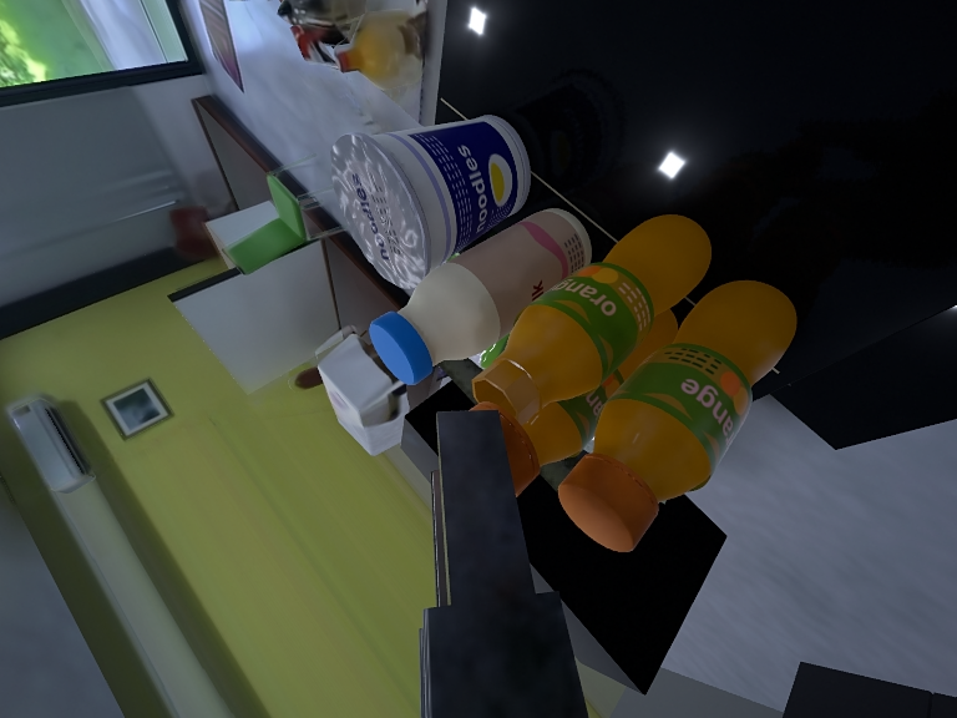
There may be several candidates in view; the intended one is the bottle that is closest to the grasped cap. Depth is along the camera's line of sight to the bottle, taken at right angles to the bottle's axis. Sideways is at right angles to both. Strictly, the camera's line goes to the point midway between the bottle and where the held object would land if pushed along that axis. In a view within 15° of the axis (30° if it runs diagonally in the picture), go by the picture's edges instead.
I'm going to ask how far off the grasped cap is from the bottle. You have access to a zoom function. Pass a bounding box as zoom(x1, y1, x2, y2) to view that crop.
zoom(470, 330, 650, 510)
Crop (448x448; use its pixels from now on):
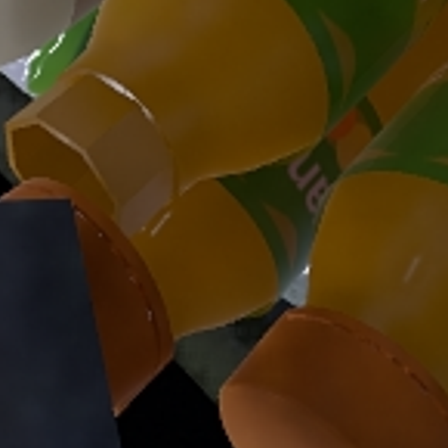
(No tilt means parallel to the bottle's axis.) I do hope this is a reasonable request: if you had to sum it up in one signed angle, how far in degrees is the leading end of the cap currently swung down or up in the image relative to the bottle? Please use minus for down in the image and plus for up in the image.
-5°
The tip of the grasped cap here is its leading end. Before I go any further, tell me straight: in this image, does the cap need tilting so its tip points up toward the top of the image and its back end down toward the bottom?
Yes
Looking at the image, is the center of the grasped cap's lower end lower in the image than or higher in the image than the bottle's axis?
lower
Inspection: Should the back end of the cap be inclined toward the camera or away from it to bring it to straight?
The back end should be inclined 4° away from the camera.
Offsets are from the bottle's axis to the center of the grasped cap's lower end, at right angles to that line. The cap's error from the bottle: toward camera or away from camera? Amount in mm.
Toward camera, 8.9 mm.
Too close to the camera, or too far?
Too close.
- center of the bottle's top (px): (61, 184)
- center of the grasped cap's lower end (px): (87, 275)
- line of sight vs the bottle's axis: 64°
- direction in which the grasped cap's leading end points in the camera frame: [0.74, -0.43, 0.51]
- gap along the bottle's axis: 10.7 mm
